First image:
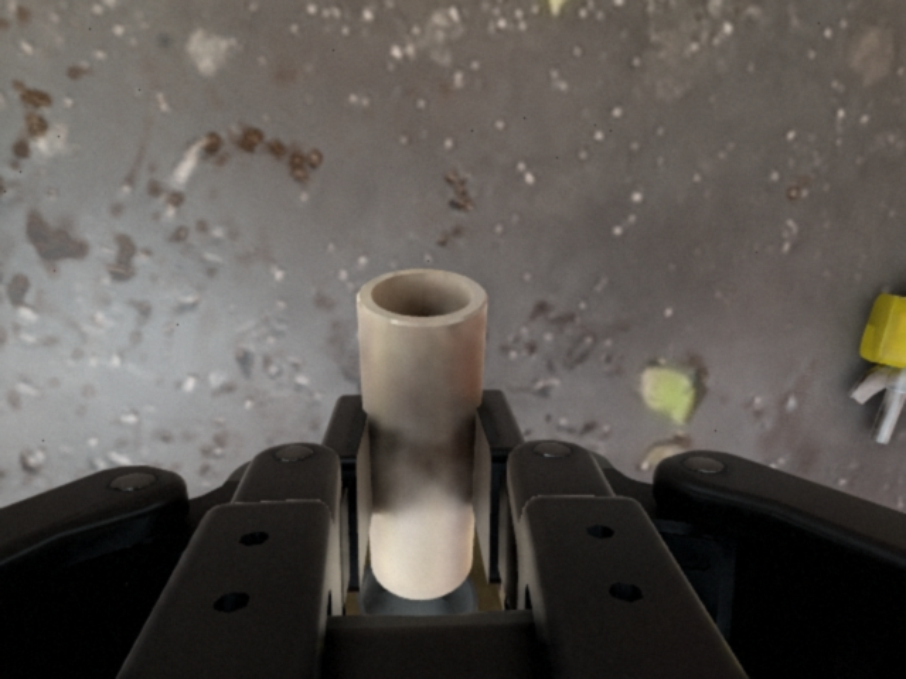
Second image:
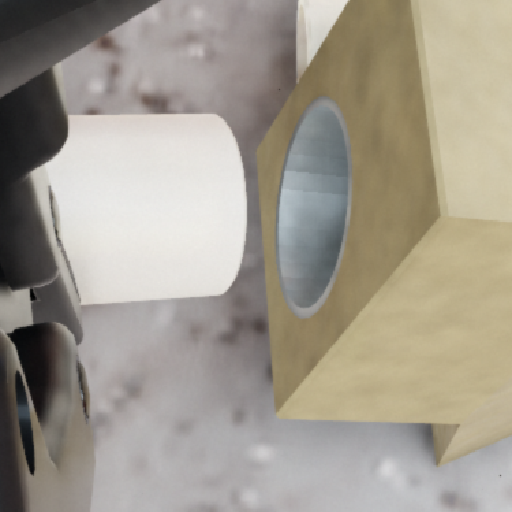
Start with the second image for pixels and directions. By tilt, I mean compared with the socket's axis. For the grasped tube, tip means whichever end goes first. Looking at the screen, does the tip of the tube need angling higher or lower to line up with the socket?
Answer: Lower
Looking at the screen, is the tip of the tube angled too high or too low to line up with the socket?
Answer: Too high
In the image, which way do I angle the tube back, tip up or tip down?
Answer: Tip down
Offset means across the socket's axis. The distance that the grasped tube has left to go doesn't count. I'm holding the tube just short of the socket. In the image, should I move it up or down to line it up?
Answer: up
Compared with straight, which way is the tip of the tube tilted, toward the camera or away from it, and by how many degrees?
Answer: Away from the camera, 2.7°
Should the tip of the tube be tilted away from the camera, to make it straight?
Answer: No
